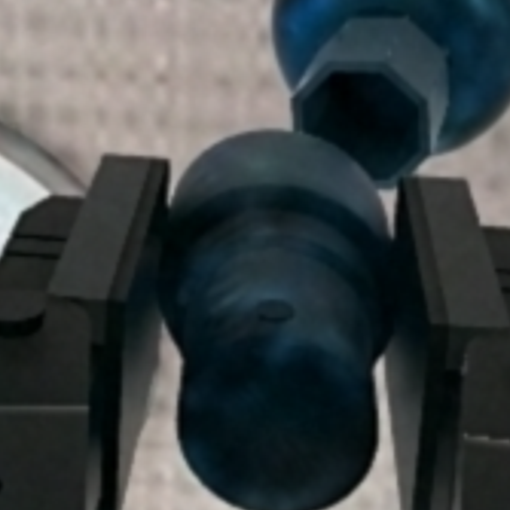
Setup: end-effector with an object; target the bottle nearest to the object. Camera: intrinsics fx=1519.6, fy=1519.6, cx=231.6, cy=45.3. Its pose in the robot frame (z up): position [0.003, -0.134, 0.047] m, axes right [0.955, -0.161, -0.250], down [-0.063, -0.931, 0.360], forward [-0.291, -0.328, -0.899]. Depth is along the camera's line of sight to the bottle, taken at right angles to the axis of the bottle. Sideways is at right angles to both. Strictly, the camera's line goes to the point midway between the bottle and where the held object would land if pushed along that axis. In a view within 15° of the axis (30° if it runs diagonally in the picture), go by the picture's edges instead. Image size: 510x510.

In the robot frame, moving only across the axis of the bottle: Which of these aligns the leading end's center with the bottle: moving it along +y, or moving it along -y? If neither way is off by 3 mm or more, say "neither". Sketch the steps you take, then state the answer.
Move right ≈ 3.9 mm, along [0.87, -0.50, 0.00]
Move farther from the camera ≈ -1.1 mm, along [-0.50, -0.87, 0.00]
y: 3.9 × -0.5 + -1.1 × -0.87 = -1.0 mm
Answer: neither
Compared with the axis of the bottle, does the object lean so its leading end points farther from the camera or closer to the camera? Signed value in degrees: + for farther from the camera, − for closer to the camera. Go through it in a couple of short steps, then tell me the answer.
If it were straight, the object would be seen about 31° from end-on
It's seen about 23° from end-on
Its tail end leans 31 - 23 = 8° closer to the camera, so its leading end points farther from the camera
Answer: 8
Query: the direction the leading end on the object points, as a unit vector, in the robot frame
[-0.21, -0.06, -0.98]
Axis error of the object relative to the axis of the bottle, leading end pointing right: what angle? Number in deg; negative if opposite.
-9
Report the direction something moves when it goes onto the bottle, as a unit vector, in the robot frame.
[0.00, 0.00, -1.00]
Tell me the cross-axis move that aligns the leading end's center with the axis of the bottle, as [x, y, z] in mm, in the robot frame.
[3.9, -1.0, 0.0]
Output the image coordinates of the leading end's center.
(278, 229)
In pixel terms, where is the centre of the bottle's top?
(360, 128)
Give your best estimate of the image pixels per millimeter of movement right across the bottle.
7.9
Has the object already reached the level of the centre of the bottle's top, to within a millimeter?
No
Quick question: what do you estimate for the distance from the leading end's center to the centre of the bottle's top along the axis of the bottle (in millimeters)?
29.1 mm
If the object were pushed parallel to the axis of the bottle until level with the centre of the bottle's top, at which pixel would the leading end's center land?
(329, 122)
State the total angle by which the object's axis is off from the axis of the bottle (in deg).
12 degrees
